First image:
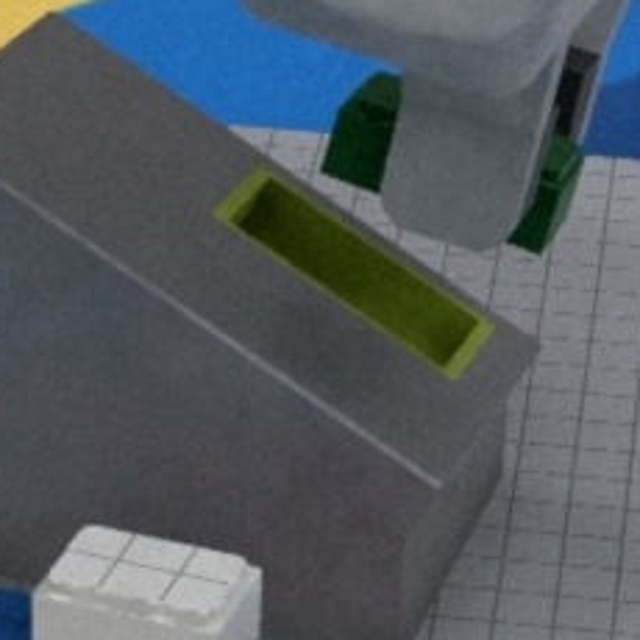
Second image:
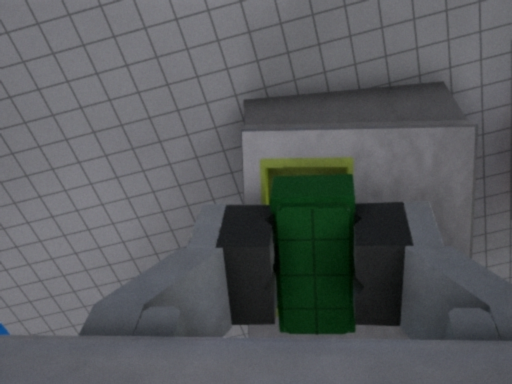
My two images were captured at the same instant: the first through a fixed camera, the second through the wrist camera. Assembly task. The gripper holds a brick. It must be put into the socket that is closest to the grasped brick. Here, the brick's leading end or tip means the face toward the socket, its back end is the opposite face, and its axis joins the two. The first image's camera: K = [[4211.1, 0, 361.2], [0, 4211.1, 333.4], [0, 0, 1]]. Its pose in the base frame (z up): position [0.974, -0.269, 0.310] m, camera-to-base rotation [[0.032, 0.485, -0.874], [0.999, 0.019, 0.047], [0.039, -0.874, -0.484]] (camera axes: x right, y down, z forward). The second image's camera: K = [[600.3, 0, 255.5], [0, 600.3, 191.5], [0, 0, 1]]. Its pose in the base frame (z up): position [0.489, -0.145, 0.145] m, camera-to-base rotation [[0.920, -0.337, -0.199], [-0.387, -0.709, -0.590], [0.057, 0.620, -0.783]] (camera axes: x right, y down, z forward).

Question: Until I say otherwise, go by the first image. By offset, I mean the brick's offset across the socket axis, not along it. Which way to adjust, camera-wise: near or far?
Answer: Far.
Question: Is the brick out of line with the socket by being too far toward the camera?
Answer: Yes
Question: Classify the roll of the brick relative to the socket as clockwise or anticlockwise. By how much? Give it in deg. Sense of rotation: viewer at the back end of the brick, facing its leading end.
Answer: 1 deg anticlockwise
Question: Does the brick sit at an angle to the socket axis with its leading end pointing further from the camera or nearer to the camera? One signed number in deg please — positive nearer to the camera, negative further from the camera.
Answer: +1
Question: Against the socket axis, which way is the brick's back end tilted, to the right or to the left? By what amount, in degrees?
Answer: 15 deg left
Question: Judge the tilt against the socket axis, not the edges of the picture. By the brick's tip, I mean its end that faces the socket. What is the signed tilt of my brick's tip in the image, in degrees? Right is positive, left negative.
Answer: 15°
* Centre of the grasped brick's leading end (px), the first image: (443, 196)
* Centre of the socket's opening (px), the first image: (355, 271)
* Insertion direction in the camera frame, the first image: [-0.49, 0.75, 0.44]
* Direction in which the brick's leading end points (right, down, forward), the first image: [-0.27, 0.87, 0.40]
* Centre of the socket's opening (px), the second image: (307, 239)
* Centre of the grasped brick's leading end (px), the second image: (315, 243)
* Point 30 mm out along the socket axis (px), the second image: (305, 285)
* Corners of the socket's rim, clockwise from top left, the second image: (265, 167), (348, 166), (348, 309), (269, 308)
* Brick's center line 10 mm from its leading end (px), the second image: (314, 270)
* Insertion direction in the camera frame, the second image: [0.10, -0.21, 0.97]
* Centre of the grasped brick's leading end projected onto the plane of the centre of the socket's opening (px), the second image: (315, 221)
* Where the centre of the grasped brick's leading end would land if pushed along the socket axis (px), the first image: (378, 294)
